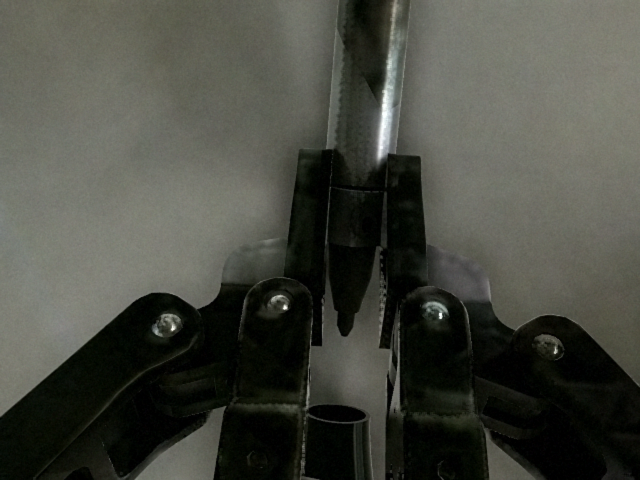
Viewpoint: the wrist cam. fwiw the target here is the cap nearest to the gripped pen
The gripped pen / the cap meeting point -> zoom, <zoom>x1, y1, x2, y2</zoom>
<zoom>230, 240, 470, 480</zoom>
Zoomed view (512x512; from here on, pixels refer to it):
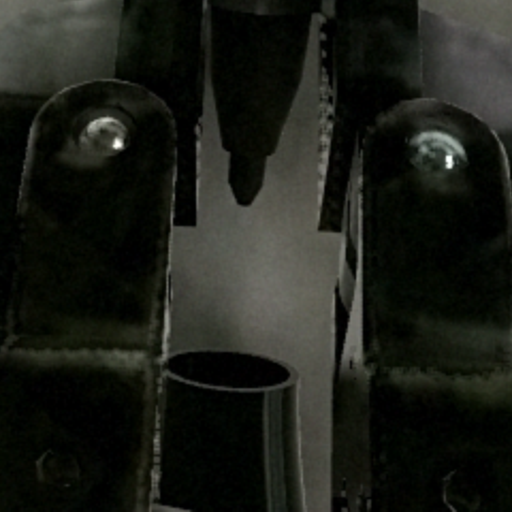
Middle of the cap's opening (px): [227, 369]
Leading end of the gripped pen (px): [243, 206]
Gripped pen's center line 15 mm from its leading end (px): [255, 76]
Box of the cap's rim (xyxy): [165, 351, 289, 388]
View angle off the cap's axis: 74 degrees
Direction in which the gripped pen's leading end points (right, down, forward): [-0.08, 0.97, 0.23]
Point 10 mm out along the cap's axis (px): [235, 278]
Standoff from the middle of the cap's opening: 17.5 mm
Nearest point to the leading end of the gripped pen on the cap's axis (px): [240, 210]
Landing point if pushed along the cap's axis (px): [230, 362]

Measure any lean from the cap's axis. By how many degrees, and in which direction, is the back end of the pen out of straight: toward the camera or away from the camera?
11°, toward the camera

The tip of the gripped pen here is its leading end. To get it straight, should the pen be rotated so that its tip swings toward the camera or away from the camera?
Toward the camera

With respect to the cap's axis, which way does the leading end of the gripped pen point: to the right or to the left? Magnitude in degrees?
0 degrees

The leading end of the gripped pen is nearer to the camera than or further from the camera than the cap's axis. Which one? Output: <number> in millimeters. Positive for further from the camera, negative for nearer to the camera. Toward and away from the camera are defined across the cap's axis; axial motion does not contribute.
2.9

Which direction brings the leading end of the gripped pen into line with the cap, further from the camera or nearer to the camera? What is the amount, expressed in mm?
2.9 mm nearer
